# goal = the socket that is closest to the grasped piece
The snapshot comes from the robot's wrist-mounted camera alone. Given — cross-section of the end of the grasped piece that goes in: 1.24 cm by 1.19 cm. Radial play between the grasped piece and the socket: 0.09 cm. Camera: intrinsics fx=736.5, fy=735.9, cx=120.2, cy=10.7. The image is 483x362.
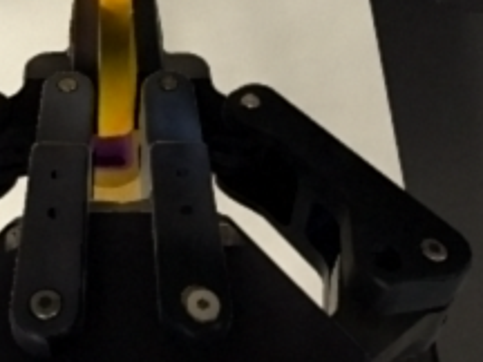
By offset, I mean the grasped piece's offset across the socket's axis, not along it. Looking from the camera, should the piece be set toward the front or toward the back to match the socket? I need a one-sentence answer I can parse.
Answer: It should be set toward the back.
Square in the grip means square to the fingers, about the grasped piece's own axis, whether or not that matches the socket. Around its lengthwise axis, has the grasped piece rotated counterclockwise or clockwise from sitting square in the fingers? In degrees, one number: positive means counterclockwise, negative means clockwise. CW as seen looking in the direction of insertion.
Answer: +9
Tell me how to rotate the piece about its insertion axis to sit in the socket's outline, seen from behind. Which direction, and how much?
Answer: Clockwise, 7 degrees
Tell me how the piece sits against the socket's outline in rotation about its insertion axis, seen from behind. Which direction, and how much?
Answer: Counterclockwise, 7 degrees
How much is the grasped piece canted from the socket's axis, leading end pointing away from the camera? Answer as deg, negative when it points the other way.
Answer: -15
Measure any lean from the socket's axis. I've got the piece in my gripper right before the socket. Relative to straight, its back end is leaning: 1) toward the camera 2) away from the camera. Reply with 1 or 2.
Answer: 2
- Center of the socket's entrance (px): [108, 148]
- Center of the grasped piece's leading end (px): [111, 125]
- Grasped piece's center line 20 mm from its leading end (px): [112, 79]
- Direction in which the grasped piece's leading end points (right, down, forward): [-0.03, 0.79, 0.61]
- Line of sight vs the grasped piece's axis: 44°
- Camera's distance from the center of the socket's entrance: 26.2 cm
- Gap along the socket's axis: 25.7 mm
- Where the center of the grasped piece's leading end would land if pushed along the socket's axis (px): [109, 162]
